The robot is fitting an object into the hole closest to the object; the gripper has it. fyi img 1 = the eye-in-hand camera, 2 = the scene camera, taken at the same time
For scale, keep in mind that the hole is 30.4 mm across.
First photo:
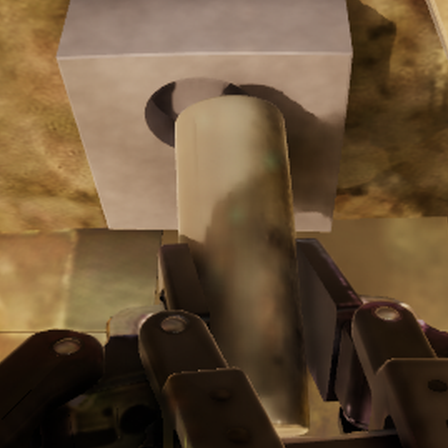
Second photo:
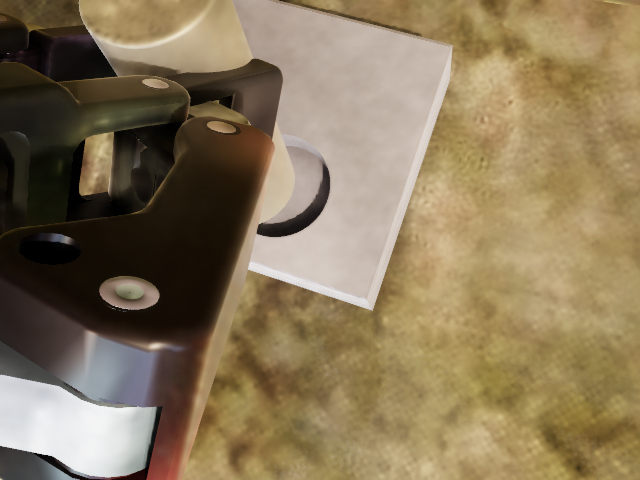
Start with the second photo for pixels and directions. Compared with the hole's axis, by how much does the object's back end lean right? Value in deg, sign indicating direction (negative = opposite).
-1

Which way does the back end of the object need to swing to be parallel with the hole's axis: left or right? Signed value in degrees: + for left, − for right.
-1

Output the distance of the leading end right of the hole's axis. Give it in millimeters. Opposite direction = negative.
-7.7

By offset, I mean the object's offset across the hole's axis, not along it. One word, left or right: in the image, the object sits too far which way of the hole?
left

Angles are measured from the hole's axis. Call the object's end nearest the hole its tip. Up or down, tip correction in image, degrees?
Up 12°

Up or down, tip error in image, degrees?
Down 12°
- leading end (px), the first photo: (229, 122)
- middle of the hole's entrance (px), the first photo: (202, 118)
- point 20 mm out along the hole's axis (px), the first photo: (198, 179)
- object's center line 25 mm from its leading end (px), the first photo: (235, 212)
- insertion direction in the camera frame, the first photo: [0.11, -0.86, 0.50]
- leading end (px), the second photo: (246, 183)
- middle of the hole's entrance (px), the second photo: (276, 184)
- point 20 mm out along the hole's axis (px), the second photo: (262, 163)
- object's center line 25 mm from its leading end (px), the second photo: (222, 136)
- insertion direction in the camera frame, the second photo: [0.13, 0.21, 0.97]
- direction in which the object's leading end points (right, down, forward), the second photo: [0.15, 0.40, 0.90]
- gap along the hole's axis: 4.3 mm
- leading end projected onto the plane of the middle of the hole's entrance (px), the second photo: (250, 187)
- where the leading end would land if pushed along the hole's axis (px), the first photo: (229, 110)
